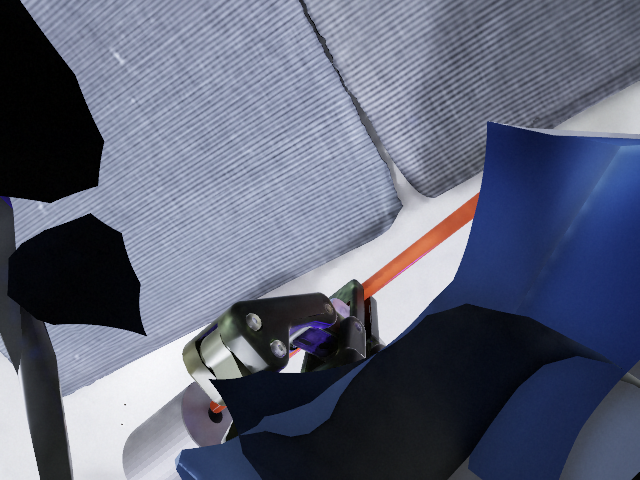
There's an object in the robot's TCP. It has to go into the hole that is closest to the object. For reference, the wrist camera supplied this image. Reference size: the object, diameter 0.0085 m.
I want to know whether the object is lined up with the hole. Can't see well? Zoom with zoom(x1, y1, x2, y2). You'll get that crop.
zoom(160, 360, 260, 460)
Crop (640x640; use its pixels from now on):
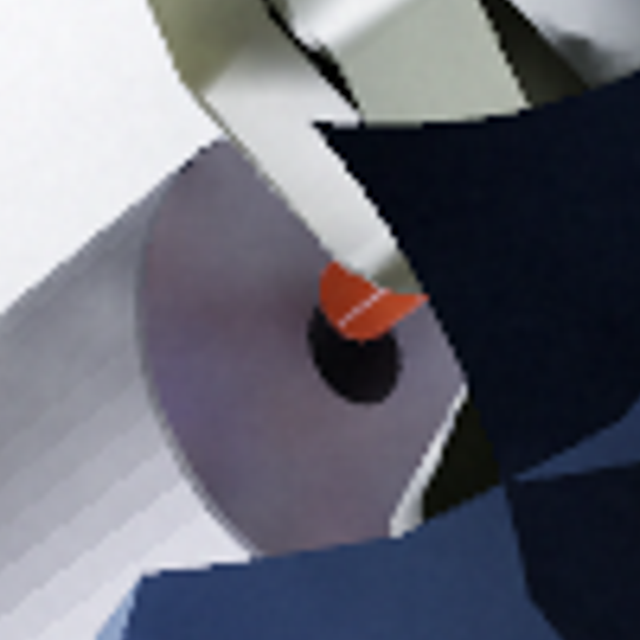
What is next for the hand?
Move the object 4 mm down in the image and 2 mm toward the camera. Then guide it straight in.
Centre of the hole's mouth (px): (354, 348)
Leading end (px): (353, 299)
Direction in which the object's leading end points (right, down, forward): [-0.73, 0.62, 0.29]
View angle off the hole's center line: 47 degrees
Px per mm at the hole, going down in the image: 10.5
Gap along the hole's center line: 1 mm
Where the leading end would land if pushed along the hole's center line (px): (343, 306)
